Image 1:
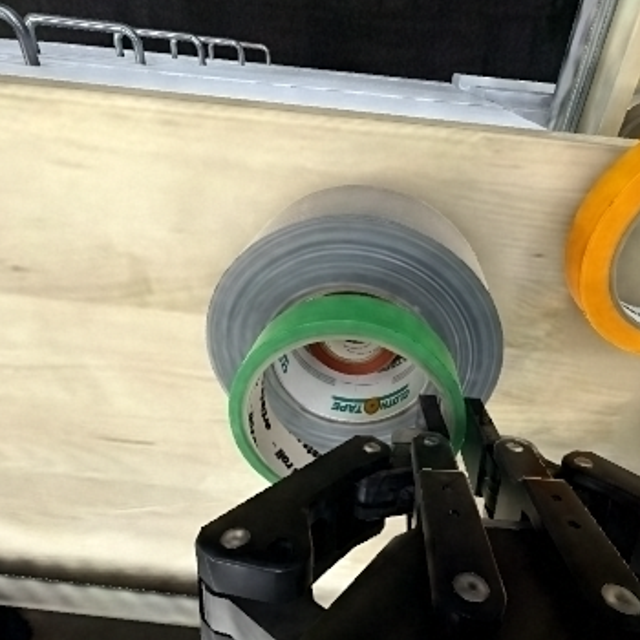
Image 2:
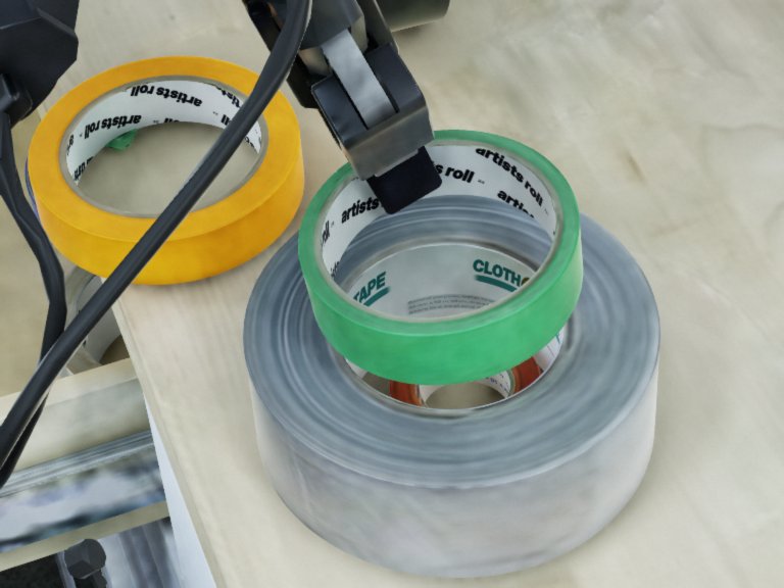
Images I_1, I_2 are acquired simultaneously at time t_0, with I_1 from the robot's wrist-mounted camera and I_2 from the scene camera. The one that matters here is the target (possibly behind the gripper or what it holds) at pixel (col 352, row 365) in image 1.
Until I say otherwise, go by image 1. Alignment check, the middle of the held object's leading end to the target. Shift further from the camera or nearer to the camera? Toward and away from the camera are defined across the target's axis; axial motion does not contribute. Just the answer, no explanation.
further

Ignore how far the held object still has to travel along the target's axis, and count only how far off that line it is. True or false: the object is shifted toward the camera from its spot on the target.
True

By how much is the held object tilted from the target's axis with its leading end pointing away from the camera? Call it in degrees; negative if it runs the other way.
6

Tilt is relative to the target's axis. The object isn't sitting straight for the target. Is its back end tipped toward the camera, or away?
Toward

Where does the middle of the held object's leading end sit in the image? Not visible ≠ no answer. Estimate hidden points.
(351, 391)

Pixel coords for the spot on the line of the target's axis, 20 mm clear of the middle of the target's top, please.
(346, 392)

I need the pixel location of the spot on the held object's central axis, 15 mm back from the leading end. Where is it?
(348, 412)

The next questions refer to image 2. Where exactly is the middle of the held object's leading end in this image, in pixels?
(445, 278)

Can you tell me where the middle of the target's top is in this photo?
(450, 321)

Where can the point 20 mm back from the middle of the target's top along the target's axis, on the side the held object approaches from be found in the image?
(449, 281)

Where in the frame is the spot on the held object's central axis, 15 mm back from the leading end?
(440, 248)

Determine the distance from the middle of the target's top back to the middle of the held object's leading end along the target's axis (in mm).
19.4

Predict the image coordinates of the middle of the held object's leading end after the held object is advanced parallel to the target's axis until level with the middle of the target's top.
(447, 317)

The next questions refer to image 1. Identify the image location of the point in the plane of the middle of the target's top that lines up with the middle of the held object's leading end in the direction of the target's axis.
(356, 365)

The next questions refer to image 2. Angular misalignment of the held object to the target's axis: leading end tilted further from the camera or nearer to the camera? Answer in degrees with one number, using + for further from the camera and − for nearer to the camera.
1
